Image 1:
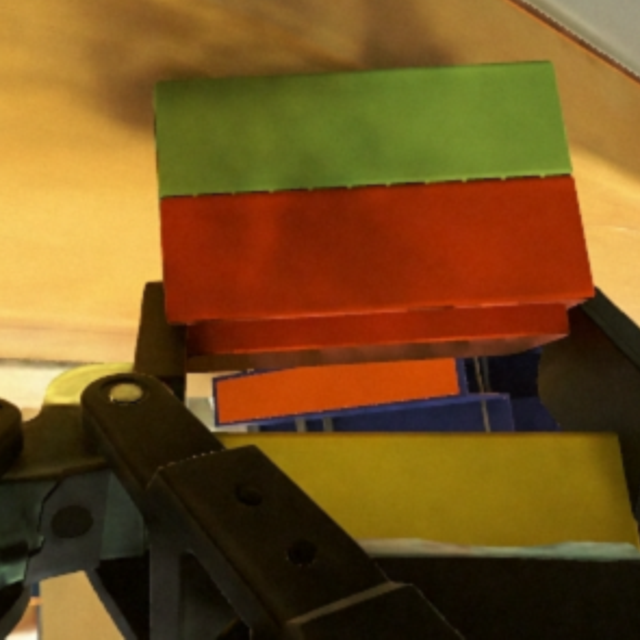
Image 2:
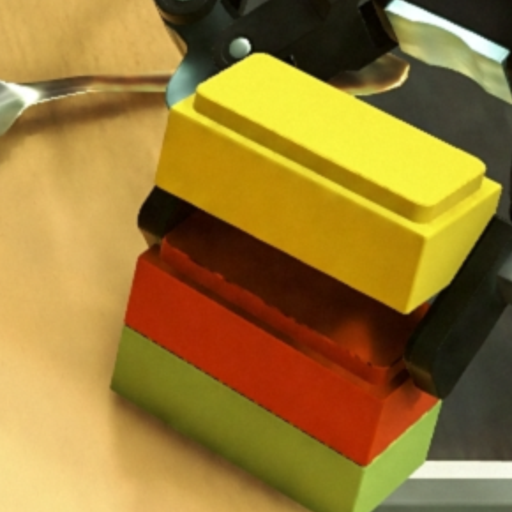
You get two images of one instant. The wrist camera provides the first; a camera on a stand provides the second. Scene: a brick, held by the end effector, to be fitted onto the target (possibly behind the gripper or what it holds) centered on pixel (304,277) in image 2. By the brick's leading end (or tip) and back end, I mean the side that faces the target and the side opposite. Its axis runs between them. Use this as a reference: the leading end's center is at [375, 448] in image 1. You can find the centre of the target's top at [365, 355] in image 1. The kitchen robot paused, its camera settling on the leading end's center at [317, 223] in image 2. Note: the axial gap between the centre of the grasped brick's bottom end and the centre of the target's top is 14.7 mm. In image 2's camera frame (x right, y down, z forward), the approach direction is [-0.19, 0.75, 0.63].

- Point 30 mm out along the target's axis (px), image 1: [387, 551]
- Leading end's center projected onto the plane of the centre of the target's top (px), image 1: [365, 355]
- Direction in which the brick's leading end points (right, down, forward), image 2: [-0.21, 0.83, 0.52]
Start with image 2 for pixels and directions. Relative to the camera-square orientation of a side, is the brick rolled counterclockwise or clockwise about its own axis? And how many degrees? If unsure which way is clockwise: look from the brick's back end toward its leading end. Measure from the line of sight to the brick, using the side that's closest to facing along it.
Clockwise, 25°
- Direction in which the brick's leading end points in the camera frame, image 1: [0.00, -0.92, 0.39]
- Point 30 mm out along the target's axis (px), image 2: [331, 167]
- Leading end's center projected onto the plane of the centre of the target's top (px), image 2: [304, 276]
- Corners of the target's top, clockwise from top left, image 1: [185, 355], [580, 332], [516, 354], [182, 374]
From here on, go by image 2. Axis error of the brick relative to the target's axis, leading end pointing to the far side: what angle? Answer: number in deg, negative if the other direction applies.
-8
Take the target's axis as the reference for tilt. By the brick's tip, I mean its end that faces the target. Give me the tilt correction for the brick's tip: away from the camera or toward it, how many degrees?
Away from the camera, 8°
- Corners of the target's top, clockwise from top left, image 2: [156, 239], [227, 184], [452, 314], [384, 373]
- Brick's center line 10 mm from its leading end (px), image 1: [381, 515]
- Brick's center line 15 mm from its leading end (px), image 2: [332, 162]
